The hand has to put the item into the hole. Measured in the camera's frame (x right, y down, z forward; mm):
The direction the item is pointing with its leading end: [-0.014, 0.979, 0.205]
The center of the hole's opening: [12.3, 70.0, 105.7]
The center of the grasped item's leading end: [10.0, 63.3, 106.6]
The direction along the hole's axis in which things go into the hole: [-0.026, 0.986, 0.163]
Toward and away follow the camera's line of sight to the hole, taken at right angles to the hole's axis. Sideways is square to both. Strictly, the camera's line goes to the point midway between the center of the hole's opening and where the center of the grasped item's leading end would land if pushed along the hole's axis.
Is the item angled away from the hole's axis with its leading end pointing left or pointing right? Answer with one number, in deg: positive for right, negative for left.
0
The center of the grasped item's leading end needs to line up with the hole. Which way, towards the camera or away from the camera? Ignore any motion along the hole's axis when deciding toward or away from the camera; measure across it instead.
Towards
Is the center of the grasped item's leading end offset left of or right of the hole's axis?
Left
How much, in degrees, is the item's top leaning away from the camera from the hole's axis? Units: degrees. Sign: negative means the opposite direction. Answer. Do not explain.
-2
